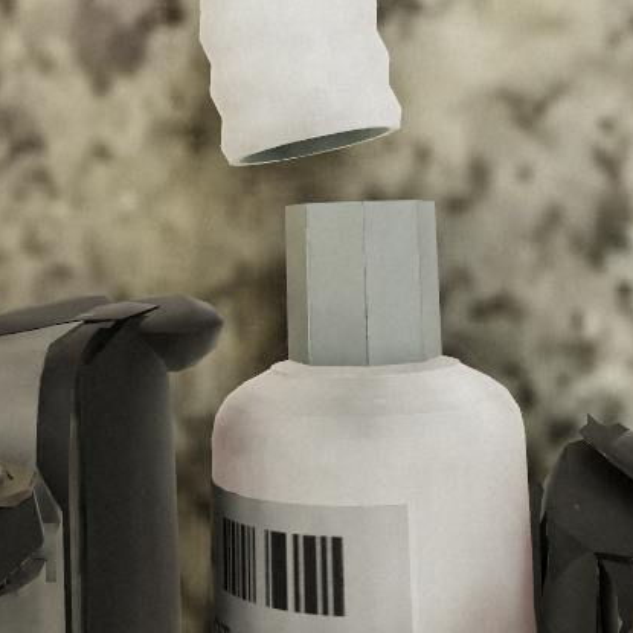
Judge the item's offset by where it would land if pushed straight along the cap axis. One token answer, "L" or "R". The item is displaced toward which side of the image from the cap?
R

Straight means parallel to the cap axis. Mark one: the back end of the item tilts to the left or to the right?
left

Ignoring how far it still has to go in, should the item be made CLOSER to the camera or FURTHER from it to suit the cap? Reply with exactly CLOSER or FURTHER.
FURTHER

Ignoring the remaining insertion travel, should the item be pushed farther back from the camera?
Yes.
